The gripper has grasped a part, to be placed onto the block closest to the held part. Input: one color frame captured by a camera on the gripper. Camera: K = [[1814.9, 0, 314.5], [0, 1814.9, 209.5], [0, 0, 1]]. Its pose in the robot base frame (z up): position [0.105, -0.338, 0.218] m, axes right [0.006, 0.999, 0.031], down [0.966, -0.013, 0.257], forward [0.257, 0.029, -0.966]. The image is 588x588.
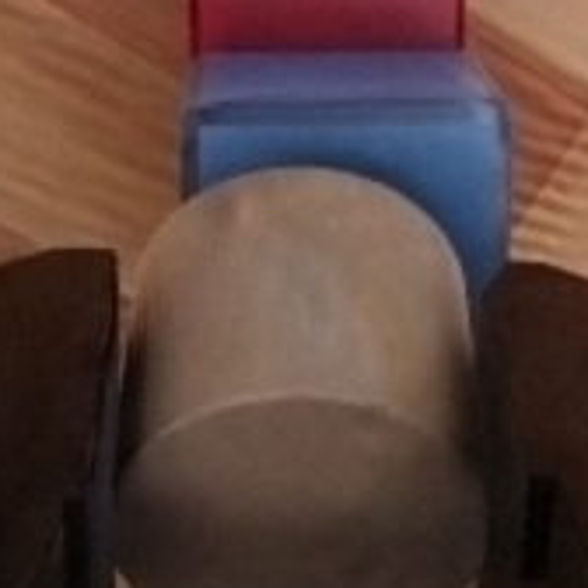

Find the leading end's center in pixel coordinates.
(299,298)

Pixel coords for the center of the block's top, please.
(347,261)

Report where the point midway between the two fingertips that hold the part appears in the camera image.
(298,357)

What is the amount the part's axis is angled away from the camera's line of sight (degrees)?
39.0

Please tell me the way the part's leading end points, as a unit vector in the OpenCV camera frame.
[-0.01, -0.59, 0.81]

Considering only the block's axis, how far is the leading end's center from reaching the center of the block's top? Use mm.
6.1 mm

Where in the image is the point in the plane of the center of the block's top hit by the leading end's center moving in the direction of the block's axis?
(297,278)

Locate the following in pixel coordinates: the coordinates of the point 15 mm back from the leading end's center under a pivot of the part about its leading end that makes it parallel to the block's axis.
(303,355)

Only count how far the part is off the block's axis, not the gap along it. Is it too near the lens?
No

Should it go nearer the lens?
Yes

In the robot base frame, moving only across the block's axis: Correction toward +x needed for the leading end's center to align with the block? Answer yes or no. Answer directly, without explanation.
No

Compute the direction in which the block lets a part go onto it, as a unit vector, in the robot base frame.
[0.00, 0.00, -1.00]

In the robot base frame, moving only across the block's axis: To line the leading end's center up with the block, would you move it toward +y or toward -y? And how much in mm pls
4.5 mm +y

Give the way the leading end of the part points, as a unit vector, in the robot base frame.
[-0.36, 0.03, -0.93]

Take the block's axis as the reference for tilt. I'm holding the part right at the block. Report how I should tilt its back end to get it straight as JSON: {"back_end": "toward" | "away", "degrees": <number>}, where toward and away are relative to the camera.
{"back_end": "toward", "degrees": 21.1}

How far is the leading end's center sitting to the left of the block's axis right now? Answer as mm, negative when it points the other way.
4.7

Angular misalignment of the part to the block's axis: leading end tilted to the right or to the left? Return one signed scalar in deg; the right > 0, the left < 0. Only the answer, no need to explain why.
3.8

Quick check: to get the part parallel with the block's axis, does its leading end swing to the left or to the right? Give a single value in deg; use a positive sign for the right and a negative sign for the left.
-3.8
